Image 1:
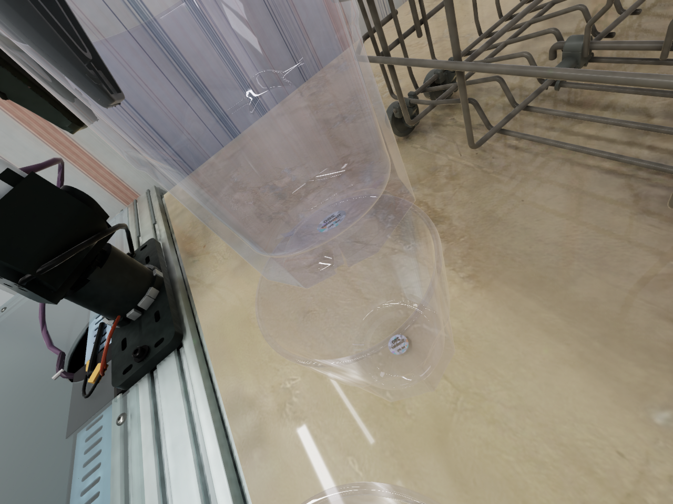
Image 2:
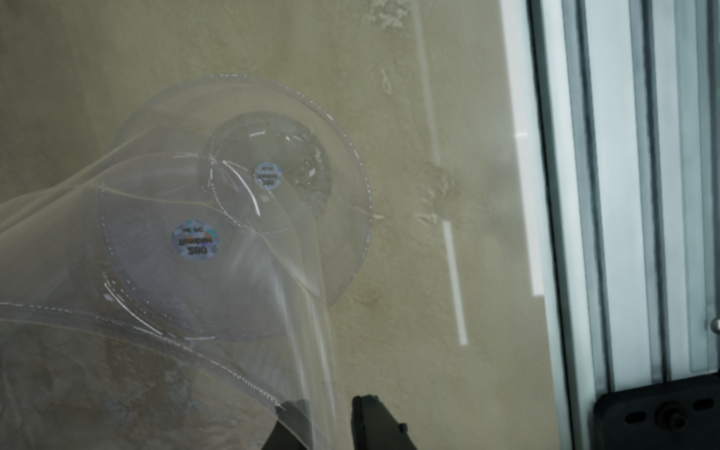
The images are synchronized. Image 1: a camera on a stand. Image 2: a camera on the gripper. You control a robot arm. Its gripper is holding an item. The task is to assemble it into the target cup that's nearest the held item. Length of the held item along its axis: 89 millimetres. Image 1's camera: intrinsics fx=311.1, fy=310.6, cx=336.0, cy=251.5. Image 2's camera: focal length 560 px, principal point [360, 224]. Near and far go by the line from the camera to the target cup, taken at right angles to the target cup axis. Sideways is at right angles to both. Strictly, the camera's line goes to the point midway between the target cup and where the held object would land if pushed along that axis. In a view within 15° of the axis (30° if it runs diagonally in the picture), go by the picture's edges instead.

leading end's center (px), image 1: [335, 227]
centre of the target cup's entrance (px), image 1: [338, 265]
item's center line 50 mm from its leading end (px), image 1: [253, 103]
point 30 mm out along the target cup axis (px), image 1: [301, 217]
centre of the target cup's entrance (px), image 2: [236, 215]
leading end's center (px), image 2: [197, 235]
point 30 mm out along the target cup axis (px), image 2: [216, 240]
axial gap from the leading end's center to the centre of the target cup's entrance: 16.0 mm
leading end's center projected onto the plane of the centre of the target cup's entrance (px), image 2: [209, 222]
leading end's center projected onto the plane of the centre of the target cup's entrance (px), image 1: [351, 251]

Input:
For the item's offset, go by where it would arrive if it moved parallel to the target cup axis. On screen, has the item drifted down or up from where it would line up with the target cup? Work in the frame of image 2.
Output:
Down

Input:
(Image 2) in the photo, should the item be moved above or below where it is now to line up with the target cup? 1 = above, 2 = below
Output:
1

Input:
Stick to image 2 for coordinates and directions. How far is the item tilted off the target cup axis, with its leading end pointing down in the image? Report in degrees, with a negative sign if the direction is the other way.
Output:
-15
